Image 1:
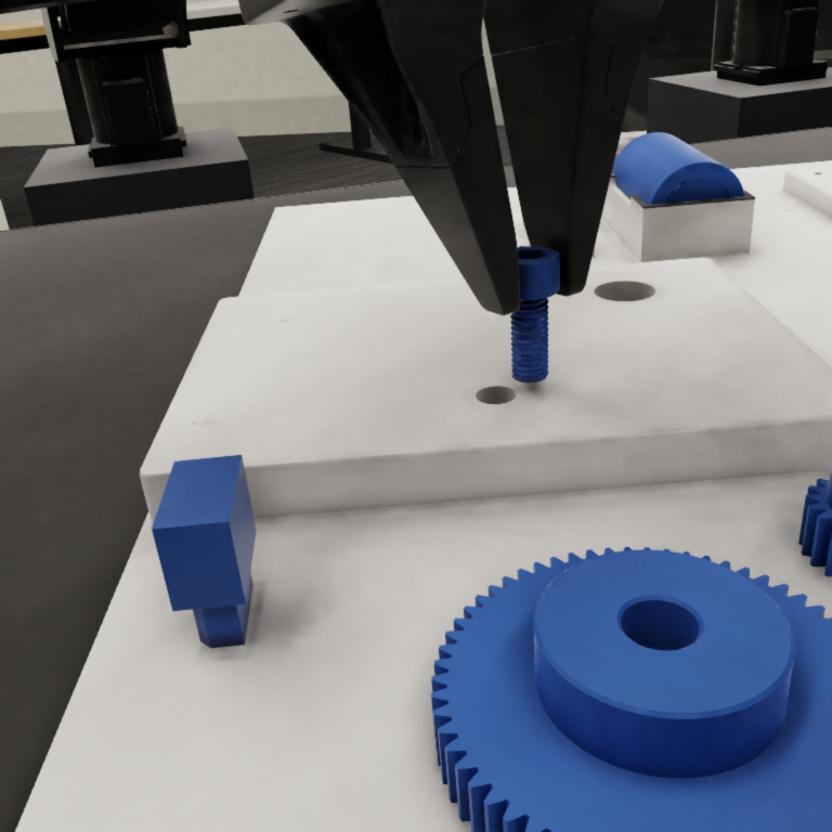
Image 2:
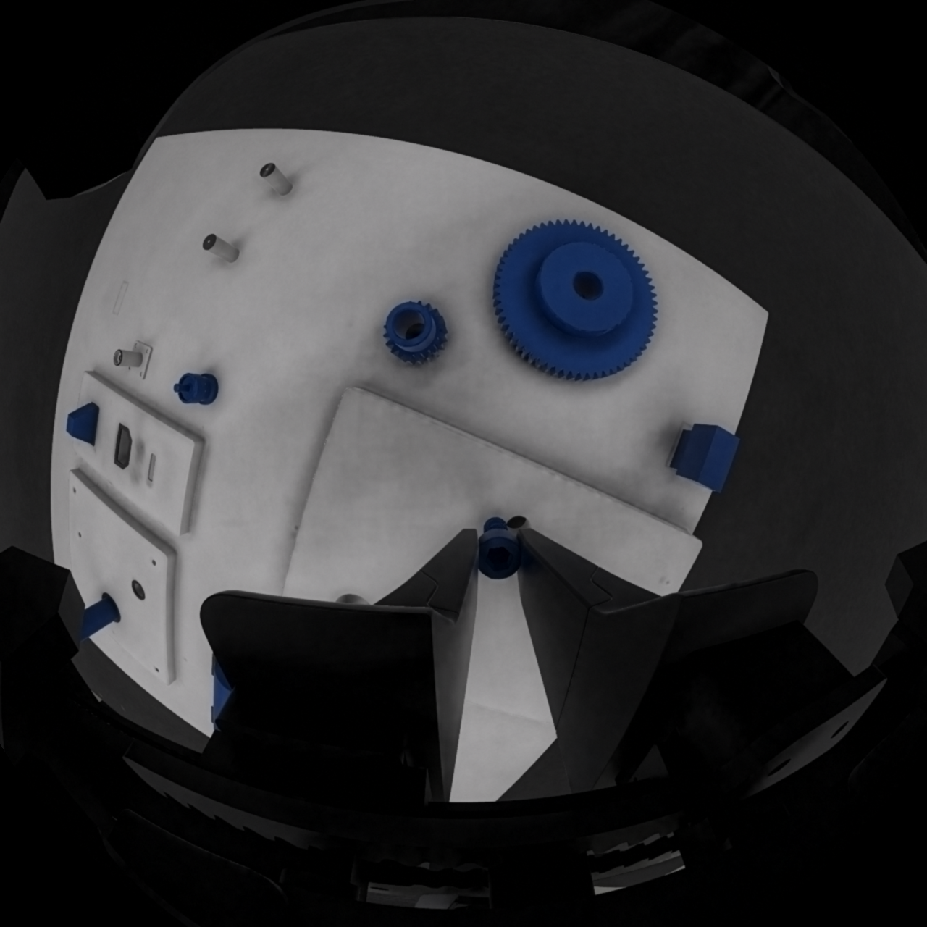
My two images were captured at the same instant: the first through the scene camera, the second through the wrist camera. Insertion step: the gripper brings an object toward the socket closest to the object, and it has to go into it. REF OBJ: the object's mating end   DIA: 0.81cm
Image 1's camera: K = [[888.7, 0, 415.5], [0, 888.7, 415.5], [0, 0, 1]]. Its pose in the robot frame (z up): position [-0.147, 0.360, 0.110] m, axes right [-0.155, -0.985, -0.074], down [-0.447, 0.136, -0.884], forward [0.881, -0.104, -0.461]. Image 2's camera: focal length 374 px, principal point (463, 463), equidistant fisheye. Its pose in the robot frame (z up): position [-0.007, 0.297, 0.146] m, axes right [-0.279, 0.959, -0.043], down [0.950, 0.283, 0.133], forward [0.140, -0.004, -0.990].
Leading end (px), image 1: (530, 376)
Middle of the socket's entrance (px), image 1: (496, 394)
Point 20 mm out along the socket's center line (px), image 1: (493, 310)
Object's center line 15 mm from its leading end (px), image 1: (529, 313)
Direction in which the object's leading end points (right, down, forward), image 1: [0.07, 0.88, 0.46]
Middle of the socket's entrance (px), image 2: (518, 528)
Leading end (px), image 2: (495, 528)
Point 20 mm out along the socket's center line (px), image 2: (524, 548)
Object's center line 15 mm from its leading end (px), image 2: (497, 542)
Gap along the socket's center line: 3 mm
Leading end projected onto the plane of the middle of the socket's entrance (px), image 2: (494, 525)
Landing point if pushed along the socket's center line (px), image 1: (530, 387)

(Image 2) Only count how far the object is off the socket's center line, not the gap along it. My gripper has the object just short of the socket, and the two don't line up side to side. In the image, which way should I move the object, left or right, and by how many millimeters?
Right, 8 mm

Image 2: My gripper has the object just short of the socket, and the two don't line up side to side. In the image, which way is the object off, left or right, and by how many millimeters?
Left, 8 mm

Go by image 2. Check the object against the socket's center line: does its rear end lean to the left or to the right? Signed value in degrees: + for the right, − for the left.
0

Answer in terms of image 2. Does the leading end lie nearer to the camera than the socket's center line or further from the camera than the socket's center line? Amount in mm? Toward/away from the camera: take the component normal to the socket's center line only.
Nearer, 3 mm

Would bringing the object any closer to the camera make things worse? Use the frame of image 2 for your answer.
Yes

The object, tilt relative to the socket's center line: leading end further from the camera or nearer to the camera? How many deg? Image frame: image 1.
0°

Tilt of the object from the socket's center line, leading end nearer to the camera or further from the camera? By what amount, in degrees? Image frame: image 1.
0°
